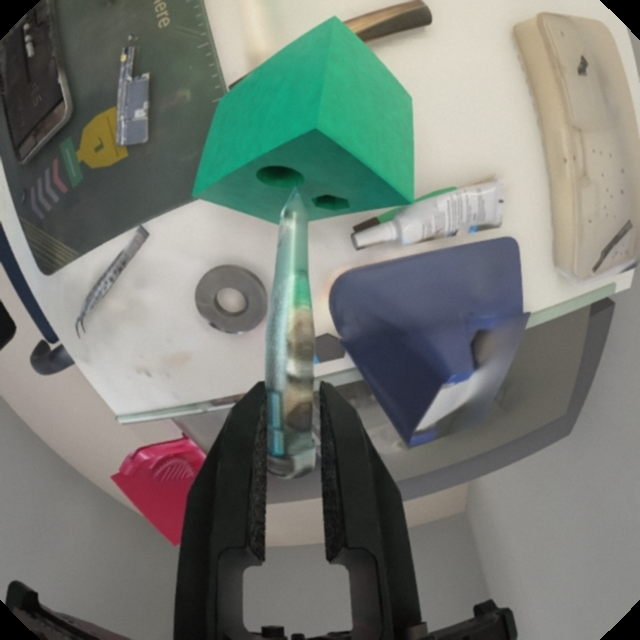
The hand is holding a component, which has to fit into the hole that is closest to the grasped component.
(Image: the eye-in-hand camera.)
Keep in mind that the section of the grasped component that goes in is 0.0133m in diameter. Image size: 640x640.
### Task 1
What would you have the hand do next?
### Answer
Swing the component's rear end 5° to the left and 6° toward the viewer, pivoting on its leading end. Move the component 5.0 mm to the left. Then push it straight in.
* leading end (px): (295, 186)
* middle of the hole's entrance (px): (280, 177)
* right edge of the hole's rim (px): (304, 180)
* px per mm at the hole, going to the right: 3.3
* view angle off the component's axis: 71°
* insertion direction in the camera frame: [0.10, -0.99, -0.01]
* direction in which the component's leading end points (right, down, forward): [0.04, -0.99, -0.12]
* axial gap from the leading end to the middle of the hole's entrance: 2.5 mm
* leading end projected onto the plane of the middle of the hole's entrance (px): (296, 178)
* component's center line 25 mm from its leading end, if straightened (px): (285, 266)
